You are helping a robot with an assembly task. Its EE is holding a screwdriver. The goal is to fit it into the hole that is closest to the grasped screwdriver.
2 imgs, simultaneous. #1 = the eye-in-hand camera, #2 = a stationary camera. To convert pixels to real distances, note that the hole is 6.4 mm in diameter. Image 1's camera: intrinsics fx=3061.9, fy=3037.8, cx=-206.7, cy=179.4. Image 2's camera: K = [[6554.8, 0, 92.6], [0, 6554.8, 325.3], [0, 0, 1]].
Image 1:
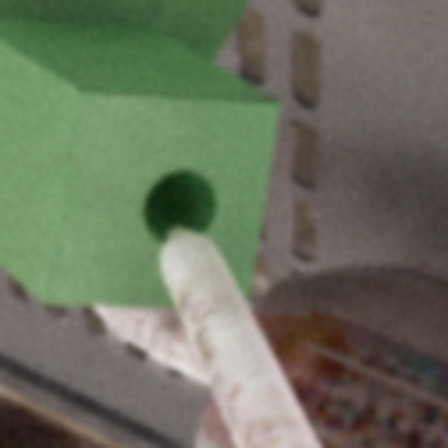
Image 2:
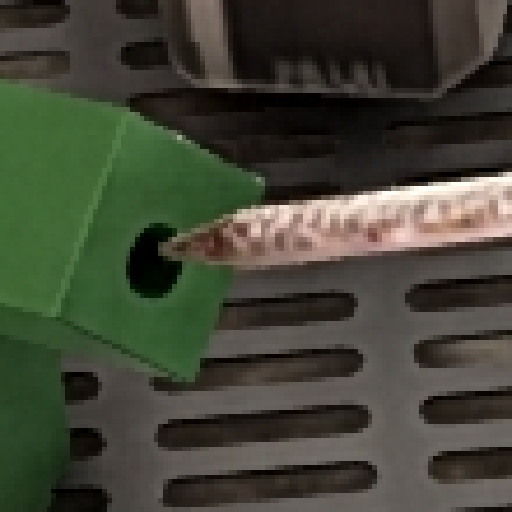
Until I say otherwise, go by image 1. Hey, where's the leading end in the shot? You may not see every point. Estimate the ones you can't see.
[176, 233]

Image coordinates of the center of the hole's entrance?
[180, 208]

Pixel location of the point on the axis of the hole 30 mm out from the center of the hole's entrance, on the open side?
[344, 320]

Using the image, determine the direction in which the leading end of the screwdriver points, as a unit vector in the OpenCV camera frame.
[0.00, -0.23, 0.97]

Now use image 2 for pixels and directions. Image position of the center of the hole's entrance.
[155, 262]

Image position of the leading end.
[163, 250]

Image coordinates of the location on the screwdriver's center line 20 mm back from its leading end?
[361, 224]

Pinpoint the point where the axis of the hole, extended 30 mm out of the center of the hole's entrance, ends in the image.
[426, 329]

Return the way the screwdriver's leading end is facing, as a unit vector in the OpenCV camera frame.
[-0.77, 0.09, 0.63]

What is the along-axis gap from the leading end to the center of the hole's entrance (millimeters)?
2.0

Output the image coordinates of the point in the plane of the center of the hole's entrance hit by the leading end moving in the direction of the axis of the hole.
[146, 245]

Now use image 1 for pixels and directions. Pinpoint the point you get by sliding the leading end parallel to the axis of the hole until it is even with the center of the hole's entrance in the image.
[167, 227]

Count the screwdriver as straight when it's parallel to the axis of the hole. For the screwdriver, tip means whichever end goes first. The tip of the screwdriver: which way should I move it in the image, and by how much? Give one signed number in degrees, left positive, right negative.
17°

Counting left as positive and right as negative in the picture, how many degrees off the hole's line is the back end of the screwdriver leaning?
17°

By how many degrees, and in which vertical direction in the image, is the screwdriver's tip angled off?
2° down

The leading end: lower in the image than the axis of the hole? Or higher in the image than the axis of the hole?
Lower

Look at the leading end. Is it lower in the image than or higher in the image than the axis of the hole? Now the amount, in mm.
1.5 mm lower
